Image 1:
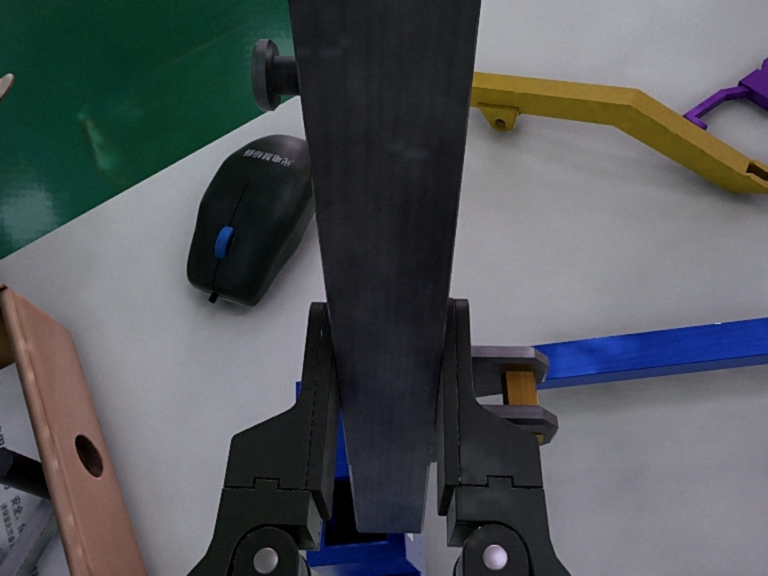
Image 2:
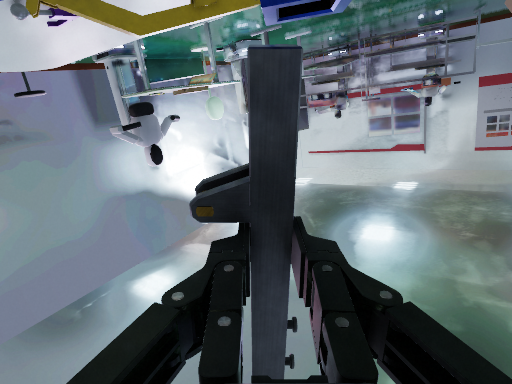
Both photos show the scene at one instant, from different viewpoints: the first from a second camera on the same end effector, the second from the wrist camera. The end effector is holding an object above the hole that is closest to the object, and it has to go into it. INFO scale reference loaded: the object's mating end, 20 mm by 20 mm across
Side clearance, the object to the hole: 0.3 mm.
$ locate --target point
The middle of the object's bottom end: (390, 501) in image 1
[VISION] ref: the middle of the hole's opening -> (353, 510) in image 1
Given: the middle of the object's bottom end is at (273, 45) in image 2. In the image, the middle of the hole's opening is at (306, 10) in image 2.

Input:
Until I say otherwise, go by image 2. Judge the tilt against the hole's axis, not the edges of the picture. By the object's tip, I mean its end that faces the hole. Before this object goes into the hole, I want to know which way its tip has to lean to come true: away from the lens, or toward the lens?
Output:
Away from the lens
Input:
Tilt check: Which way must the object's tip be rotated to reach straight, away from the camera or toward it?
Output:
The tip must be rotated 8.7° away from the camera.
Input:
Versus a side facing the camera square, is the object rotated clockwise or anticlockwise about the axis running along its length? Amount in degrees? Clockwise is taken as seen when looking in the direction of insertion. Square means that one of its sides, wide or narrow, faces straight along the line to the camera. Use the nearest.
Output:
3.2° clockwise
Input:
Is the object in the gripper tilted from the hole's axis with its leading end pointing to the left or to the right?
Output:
Right
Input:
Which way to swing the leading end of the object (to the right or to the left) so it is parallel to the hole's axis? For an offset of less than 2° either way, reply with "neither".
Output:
Left
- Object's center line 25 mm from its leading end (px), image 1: (390, 468)
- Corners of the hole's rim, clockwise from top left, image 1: (321, 480), (384, 473), (388, 541), (322, 547)
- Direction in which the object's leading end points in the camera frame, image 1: [0.01, 0.62, 0.79]
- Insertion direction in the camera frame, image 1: [0.16, 0.47, 0.87]
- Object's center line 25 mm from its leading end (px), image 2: (272, 111)
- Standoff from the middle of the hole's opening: 10 mm
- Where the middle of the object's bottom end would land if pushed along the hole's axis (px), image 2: (270, 16)
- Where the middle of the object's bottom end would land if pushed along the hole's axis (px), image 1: (394, 507)
